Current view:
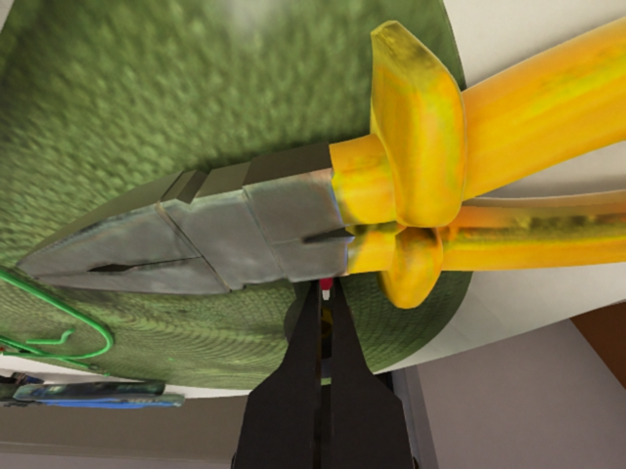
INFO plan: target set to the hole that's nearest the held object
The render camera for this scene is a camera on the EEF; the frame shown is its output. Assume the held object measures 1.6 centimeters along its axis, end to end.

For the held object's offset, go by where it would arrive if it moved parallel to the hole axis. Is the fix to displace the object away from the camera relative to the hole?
No
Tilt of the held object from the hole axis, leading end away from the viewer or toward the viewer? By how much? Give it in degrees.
away, 4 deg
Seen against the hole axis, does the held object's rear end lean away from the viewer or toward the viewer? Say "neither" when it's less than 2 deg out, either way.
toward
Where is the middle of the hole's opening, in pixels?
(318, 320)
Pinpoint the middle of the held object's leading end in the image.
(325, 297)
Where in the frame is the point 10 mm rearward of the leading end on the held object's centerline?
(325, 283)
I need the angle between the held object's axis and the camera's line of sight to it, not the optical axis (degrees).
26 deg
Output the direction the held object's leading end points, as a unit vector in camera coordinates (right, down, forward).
[0.06, 0.66, 0.75]
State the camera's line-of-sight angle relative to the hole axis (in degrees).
25 deg
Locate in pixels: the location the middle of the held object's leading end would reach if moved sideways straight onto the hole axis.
(318, 317)
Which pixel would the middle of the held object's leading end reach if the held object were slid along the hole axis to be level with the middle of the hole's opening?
(326, 301)
